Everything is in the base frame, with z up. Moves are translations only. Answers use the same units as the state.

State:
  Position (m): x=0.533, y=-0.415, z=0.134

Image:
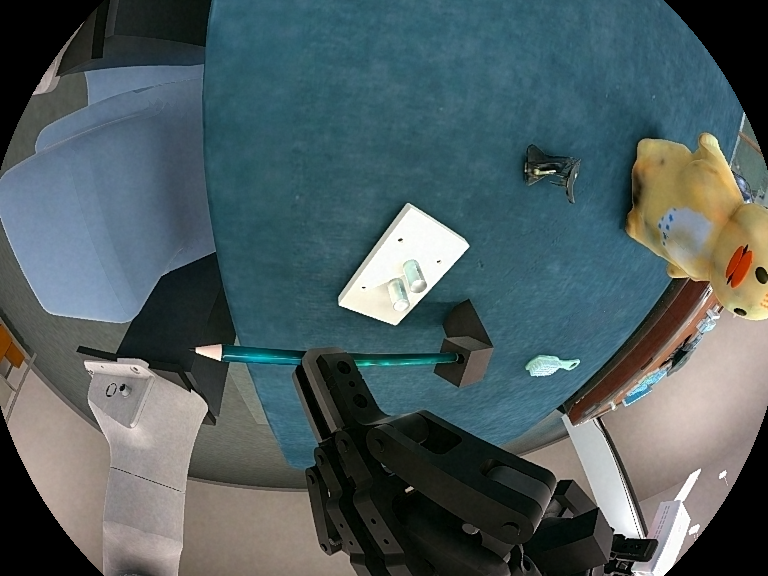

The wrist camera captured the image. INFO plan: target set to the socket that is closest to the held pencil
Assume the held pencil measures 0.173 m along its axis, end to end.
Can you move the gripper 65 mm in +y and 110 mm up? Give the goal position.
x=0.533, y=-0.350, z=0.244
